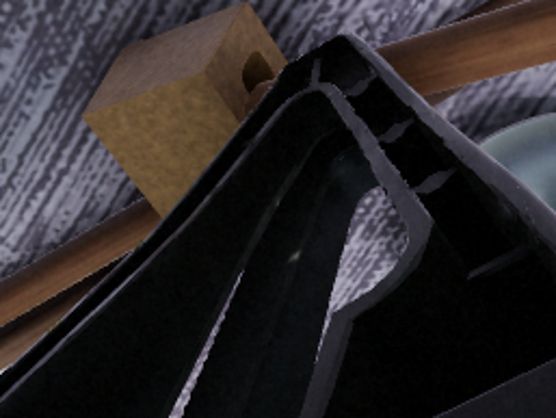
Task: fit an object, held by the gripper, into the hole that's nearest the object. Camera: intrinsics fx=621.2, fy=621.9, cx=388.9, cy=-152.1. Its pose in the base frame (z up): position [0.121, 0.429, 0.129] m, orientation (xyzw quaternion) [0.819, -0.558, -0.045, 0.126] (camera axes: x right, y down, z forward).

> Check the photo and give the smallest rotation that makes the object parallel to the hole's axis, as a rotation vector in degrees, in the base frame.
[5, 5, -3]
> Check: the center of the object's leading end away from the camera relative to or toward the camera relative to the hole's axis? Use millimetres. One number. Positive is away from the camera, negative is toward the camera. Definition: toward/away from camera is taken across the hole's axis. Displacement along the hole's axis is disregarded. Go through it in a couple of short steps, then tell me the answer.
Leading end at [259, 110], hole at [259, 78]
Gap along the axis ≈ 3.5 mm
Pushed straight in, it lands at [242, 116]
Its miss has a component of 24.9 px toward the camera
Scale that way ≈ 3.54 px/mm
Offset = 24.9 / 3.54 = 7.0 mm
=> -7.0
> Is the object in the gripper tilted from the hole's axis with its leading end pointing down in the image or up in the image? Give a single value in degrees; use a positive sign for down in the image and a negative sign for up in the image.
-1
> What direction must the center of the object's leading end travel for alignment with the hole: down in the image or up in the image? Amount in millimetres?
5.0 mm up
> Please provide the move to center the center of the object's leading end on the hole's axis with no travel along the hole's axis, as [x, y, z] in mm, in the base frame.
[1.7, -1.2, -8.4]
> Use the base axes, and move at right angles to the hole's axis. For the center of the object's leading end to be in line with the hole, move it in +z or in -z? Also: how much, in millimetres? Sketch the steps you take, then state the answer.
Move down in the image ≈ -5.0 mm, along [-0.64, -0.55, 0.54]
Move away from the camera ≈ 7.0 mm, along [-0.20, -0.55, -0.81]
z: -5.0 × 0.54 + 7.0 × -0.81 = -8.4 mm
=> 8.4 mm -z
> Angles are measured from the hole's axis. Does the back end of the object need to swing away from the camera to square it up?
Yes
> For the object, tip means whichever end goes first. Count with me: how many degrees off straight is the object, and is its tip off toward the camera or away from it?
7 degrees, away from the camera.
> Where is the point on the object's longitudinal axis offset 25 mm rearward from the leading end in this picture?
[383, 75]
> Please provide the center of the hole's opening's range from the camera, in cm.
12.2 cm
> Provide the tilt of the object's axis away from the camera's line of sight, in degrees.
47
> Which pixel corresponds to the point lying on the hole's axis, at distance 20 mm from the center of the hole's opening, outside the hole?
[354, 45]
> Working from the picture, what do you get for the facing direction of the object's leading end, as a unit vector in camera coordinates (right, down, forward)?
[-0.82, 0.38, 0.42]
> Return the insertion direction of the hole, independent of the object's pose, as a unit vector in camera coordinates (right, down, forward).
[-0.87, 0.39, 0.29]
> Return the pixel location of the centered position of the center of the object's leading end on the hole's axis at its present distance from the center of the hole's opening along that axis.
[275, 73]
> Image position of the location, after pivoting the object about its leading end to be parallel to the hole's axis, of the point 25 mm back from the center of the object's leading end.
[391, 67]
